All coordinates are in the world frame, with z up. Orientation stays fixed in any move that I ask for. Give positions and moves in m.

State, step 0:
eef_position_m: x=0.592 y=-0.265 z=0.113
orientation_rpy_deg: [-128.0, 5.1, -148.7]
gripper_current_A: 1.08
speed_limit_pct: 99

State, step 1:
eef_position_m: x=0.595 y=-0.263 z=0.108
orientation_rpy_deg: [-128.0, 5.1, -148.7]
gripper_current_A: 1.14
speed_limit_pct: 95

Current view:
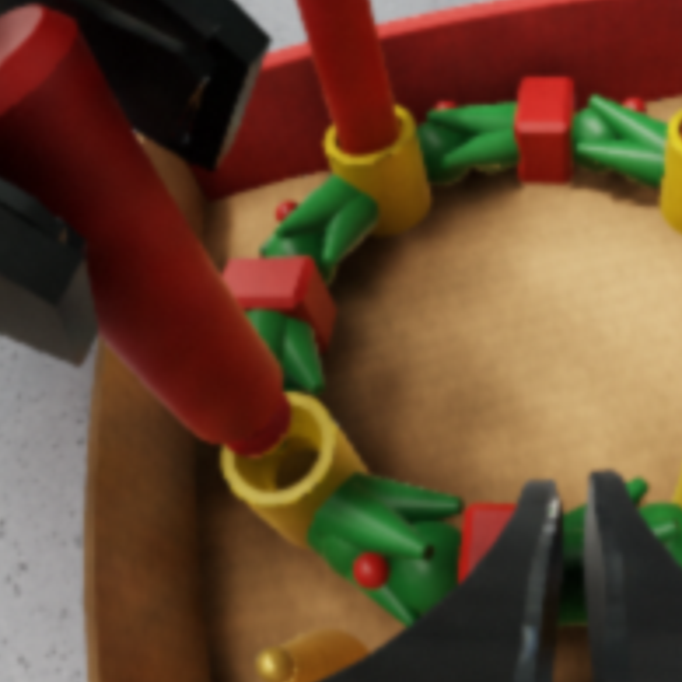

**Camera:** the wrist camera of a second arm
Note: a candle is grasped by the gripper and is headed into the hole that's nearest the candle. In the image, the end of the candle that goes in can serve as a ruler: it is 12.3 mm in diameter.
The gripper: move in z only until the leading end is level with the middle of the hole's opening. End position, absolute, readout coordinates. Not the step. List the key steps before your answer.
Now at x=0.595 y=-0.263 z=0.108
Move by x=0.000 y=0.000 z=-0.025
x: 0.595 + 0.000 = 0.595
y: -0.263 + 0.000 = -0.263
z: 0.108 - 0.025 = 0.083
Answer: x=0.595 y=-0.263 z=0.083
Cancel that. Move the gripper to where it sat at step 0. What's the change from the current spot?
x=-0.003 y=-0.002 z=0.005
